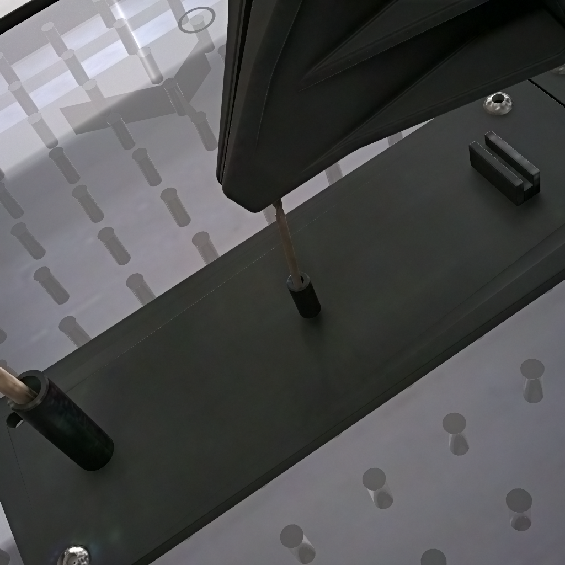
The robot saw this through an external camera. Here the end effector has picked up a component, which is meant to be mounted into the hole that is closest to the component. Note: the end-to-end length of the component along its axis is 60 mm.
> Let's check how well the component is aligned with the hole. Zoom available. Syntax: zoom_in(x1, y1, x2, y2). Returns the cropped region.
zoom_in(230, 240, 330, 340)
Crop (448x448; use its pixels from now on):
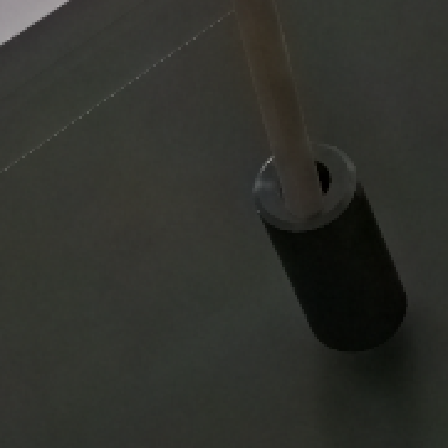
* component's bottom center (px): [305, 203]
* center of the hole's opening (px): [303, 182]
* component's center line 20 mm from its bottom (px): [254, 3]
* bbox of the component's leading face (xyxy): [286, 187, 324, 219]
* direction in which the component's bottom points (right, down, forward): [0.16, 0.56, 0.81]

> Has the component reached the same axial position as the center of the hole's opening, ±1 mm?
yes
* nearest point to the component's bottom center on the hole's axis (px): [300, 175]
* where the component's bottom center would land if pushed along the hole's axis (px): [308, 210]

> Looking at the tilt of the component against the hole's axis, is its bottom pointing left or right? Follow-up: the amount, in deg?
left, 5 degrees

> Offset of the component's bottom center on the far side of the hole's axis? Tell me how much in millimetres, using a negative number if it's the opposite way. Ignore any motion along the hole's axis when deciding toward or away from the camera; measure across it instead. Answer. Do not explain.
-2
